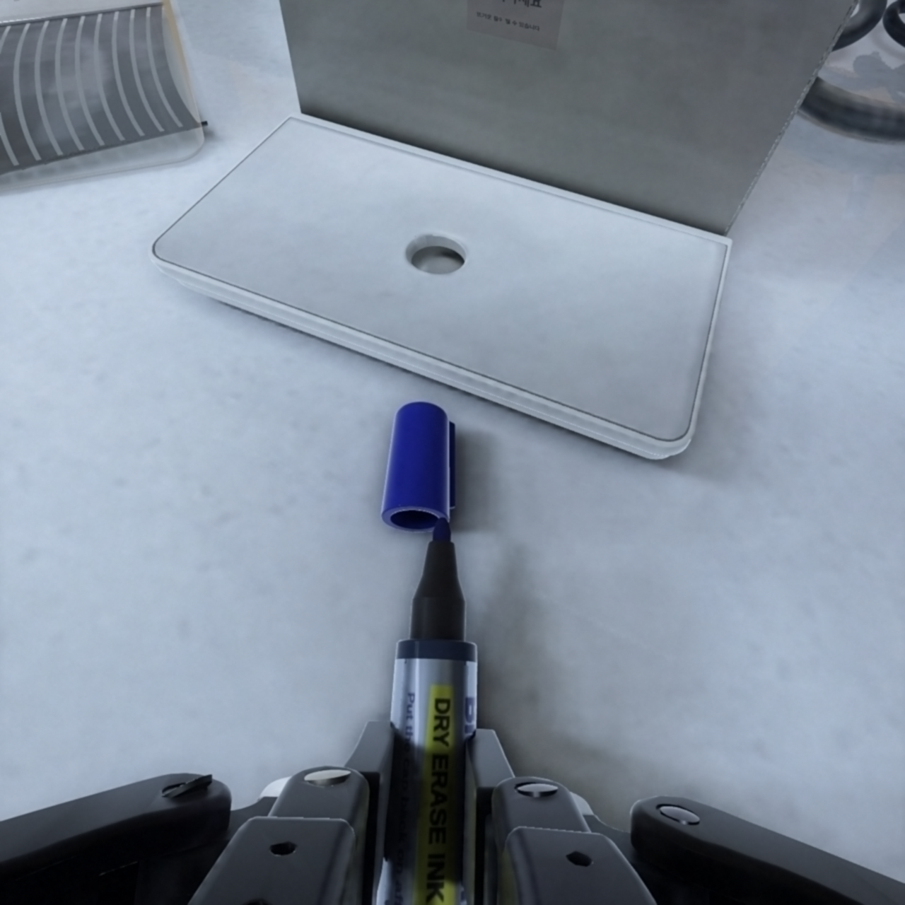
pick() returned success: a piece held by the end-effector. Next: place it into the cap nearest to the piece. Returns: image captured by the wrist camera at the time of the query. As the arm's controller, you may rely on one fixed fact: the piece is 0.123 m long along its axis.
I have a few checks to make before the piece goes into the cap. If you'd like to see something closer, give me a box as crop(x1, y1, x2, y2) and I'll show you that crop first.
crop(340, 400, 550, 610)
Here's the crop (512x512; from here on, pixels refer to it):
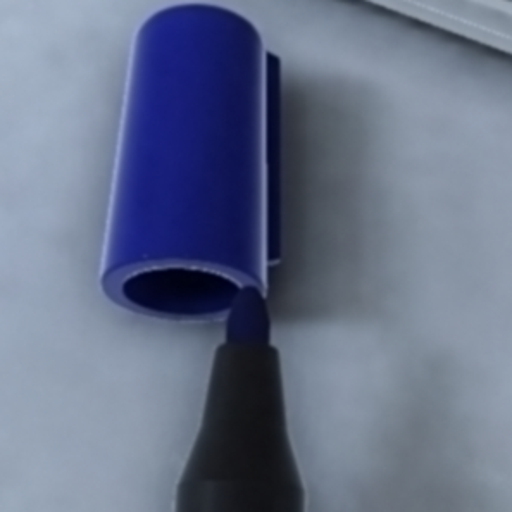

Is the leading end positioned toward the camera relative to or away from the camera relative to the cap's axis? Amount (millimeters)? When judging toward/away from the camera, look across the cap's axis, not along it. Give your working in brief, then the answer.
Leading end at (250, 284), cap at (182, 291)
Gap along the axis ≈ 2.8 mm
Pushed straight in, it lands at (251, 260)
Its miss has a component of 34.4 px toward the camera
Scale that way ≈ 3.67 px/mm
Offset = 34.4 / 3.67 = 9.4 mm
So: Toward, 9.4 mm

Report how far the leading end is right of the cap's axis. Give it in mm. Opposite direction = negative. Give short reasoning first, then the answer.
Leading end at (250, 284), cap at (182, 291)
Gap along the axis ≈ 2.8 mm
Pushed straight in, it lands at (251, 260)
Its miss has a component of 66.5 px right
Scale that way ≈ 9.2 px/mm
Offset = 66.5 / 9.2 = 7.2 mm
So: 7.2

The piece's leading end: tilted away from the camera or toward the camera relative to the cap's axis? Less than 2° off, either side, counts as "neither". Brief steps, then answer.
If it were straight, the piece would be seen about 67° from end-on
It's seen about 72° from end-on
Its back end leans 72 - 67 = 5° away from the camera, so its leading end points toward the camera
So: Toward

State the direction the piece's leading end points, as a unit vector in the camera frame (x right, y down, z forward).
[0.04, -0.91, 0.42]
